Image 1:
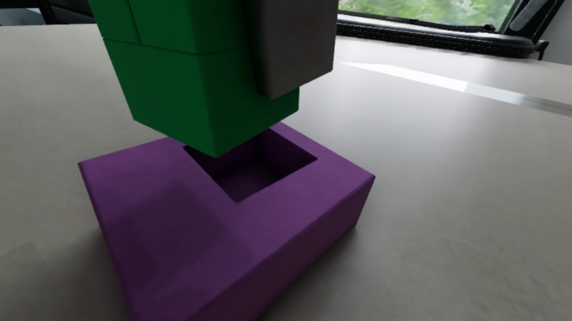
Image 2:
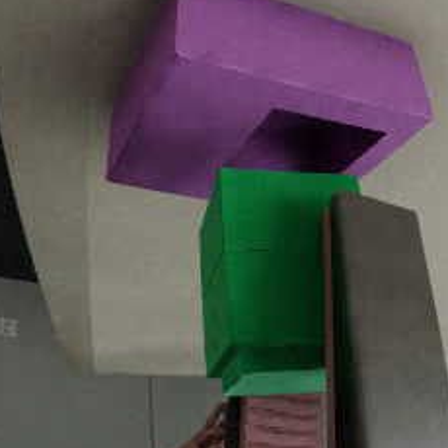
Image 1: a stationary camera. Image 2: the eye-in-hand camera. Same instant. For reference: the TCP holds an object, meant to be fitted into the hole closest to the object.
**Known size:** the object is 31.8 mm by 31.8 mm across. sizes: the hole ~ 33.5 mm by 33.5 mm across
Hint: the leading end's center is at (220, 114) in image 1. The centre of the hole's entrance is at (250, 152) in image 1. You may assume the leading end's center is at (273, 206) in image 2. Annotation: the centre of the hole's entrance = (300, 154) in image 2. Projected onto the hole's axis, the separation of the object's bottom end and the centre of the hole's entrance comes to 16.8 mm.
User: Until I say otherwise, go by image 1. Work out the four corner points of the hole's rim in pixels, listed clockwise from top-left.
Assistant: (181, 146), (259, 121), (318, 158), (236, 203)
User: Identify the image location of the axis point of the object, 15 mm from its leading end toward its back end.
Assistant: (211, 56)
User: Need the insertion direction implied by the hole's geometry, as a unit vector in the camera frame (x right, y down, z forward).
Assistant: [-0.08, 0.80, 0.59]
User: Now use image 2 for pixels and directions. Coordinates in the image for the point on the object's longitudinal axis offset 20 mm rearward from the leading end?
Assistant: (282, 283)
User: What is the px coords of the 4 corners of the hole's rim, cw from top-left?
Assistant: (273, 107), (388, 132), (321, 189), (217, 172)
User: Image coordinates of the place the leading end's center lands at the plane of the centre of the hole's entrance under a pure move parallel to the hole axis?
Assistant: (267, 147)
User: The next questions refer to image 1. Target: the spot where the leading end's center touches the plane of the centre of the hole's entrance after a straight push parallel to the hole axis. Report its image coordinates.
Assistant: (225, 162)
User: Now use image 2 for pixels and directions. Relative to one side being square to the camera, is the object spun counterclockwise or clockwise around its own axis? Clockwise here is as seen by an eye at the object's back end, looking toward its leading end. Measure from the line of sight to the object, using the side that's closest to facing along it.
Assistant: Clockwise
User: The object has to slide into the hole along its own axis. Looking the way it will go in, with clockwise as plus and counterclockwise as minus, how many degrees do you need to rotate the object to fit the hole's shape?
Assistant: +13°
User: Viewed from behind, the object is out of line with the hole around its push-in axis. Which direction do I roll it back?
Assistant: Clockwise
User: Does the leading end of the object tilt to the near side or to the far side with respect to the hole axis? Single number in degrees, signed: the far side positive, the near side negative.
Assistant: +4
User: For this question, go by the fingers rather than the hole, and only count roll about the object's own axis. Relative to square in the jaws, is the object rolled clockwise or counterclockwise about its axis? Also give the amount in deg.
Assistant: Counterclockwise, 14 degrees
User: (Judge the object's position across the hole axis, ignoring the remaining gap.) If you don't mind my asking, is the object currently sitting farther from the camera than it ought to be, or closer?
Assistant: closer
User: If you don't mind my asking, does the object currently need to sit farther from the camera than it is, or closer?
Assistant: farther
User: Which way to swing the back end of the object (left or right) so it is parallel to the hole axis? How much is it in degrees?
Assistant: Left, 1 degree
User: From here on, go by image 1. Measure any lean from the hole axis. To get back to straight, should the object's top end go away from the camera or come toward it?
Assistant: Toward
